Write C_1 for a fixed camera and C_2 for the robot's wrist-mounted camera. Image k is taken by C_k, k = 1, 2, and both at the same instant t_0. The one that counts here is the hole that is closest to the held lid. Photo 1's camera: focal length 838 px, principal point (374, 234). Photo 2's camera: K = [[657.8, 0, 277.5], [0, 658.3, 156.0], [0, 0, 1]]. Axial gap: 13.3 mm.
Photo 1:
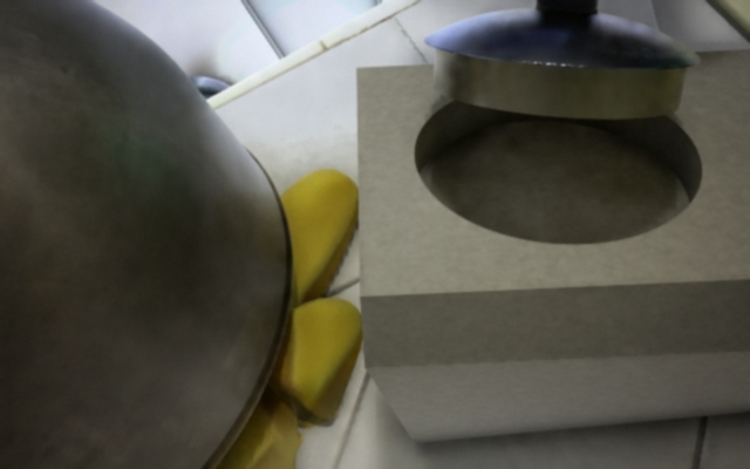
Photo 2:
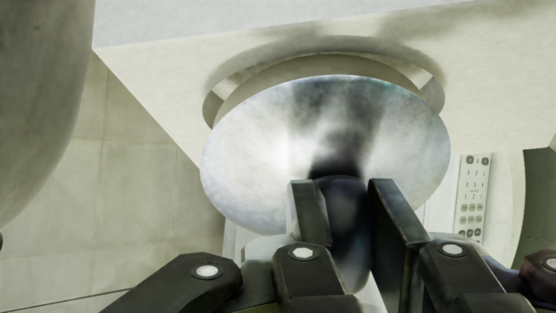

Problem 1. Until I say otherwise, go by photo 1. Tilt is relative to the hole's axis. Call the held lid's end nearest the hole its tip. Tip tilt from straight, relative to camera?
21° toward the camera.
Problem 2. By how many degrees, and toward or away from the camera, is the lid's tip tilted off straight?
21 degrees, toward the camera.
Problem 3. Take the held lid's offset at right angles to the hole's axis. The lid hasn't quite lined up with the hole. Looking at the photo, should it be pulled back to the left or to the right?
It should be pulled back to the right.
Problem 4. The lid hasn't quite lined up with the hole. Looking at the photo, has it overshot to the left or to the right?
It has overshot to the left.
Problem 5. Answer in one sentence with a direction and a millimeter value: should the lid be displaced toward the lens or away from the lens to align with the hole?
It should be displaced 9 mm toward the lens.
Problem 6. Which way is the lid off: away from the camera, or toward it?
away
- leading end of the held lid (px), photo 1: (553, 93)
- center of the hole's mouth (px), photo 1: (554, 152)
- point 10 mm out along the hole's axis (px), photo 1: (558, 122)
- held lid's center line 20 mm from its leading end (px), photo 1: (561, 20)
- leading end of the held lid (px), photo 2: (320, 139)
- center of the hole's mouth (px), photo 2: (322, 112)
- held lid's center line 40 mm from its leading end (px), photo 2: (334, 247)
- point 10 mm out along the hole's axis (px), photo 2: (324, 140)
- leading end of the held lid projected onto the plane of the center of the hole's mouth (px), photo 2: (318, 100)
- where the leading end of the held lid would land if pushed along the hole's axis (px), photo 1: (548, 133)
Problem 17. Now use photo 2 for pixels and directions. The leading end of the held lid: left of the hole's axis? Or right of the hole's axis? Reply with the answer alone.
left
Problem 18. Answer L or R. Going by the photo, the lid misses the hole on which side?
L
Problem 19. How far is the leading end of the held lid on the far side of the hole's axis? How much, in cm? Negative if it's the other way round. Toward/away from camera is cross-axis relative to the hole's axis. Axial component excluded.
-0.9
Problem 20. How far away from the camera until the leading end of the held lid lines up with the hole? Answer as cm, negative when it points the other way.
+0.9
